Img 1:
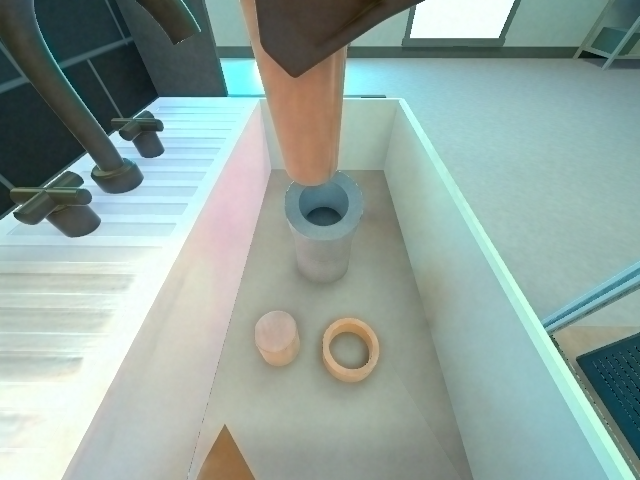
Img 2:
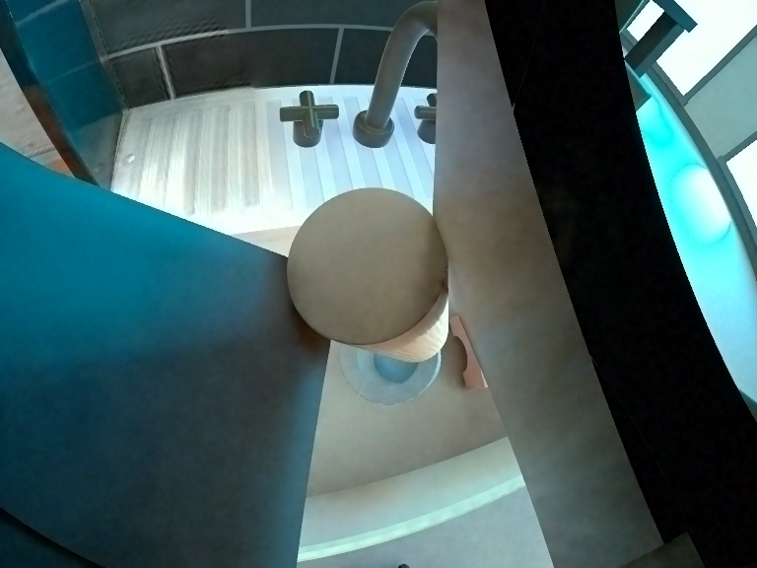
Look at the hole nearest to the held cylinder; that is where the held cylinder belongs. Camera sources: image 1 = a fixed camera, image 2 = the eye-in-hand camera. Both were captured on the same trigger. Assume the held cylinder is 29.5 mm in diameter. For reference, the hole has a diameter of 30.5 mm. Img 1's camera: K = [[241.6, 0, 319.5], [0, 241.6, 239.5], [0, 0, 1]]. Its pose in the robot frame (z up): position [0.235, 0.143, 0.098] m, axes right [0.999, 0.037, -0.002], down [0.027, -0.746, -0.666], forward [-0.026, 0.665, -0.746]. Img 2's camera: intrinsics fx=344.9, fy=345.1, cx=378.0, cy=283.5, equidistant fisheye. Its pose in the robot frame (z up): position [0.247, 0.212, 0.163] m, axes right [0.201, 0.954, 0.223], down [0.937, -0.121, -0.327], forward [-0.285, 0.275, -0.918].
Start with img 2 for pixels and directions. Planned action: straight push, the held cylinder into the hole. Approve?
No. Shift the held cylinder 14 mm left and 10 mm down in the image. Then push it straight in.
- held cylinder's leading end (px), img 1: [311, 162]
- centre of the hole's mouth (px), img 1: [323, 202]
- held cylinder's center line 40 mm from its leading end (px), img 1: [305, 102]
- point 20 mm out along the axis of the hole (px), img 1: [323, 185]
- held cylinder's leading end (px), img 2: [413, 327]
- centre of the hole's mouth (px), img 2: [387, 354]
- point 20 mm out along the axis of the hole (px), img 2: [380, 352]
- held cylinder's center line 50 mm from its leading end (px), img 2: [396, 305]
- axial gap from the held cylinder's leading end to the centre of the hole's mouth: 17 mm
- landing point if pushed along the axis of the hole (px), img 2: [417, 332]
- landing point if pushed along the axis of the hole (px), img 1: [312, 179]
